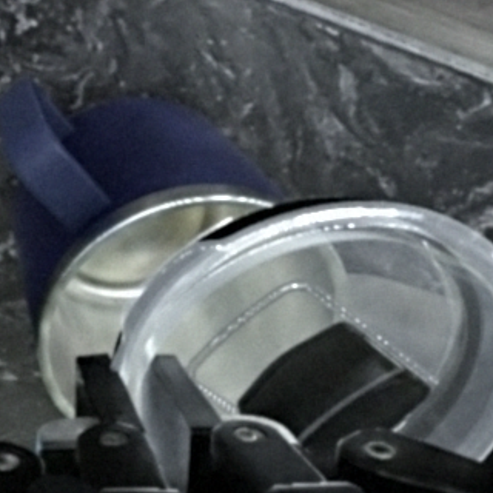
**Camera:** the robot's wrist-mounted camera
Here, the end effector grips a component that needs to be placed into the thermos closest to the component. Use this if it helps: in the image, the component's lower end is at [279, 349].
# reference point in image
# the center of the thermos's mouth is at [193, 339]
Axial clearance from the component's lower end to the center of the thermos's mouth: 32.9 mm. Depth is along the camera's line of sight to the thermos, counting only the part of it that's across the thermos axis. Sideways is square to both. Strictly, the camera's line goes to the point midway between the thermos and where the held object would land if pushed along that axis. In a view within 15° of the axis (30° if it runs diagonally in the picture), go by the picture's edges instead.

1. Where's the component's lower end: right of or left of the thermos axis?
Right

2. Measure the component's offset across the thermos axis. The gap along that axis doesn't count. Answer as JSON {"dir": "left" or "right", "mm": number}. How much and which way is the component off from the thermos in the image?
{"dir": "right", "mm": 17.3}

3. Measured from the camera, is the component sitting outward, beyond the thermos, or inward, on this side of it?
Inward

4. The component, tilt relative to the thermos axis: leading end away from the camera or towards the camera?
Away

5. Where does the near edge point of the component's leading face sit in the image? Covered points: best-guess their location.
[208, 223]

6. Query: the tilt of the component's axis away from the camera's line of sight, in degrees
40

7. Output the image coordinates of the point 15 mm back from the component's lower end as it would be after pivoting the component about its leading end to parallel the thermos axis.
[306, 388]

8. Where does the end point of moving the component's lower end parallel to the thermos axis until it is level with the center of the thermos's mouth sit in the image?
[232, 281]
